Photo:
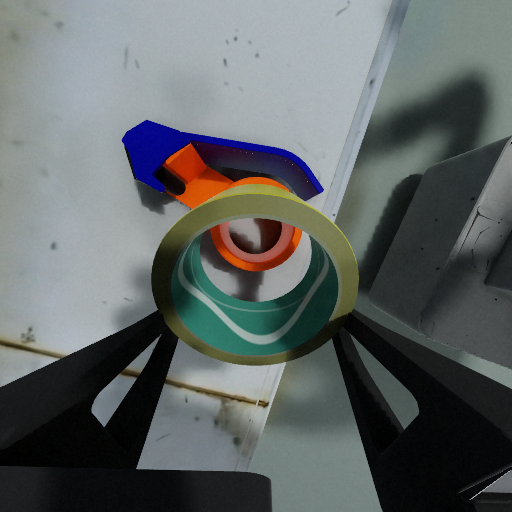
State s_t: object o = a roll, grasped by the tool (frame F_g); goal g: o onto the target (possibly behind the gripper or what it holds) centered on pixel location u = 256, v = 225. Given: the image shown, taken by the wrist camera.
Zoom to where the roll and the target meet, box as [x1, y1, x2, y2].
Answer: [130, 120, 360, 350]
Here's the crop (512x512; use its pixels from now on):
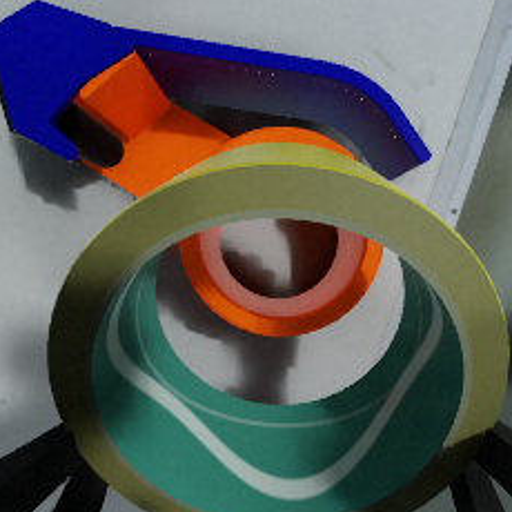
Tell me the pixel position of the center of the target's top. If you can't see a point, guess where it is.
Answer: (282, 234)
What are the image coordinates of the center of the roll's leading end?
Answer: (279, 306)
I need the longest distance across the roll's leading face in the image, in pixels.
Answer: 310 px
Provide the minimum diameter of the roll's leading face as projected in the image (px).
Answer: 282 px
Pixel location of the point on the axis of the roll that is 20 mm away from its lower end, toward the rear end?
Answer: (278, 338)
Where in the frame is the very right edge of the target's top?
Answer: (385, 234)
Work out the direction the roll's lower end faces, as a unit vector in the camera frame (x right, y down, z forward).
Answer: [0.01, -0.42, 0.91]
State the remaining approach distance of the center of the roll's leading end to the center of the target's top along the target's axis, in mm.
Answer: Can't tell exactly when looking along the axis: about 18 to 34 mm. A side view would help.
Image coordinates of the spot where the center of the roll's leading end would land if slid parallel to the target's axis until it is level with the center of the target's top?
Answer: (278, 297)
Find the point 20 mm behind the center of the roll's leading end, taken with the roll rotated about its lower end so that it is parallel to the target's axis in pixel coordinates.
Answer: (281, 316)
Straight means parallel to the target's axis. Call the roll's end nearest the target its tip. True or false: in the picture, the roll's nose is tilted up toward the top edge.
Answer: True
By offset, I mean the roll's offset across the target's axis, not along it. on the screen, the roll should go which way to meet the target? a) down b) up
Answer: b
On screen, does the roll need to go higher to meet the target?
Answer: Yes
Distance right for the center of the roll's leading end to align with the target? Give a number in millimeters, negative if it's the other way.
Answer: 1.6
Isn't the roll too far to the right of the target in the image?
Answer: No
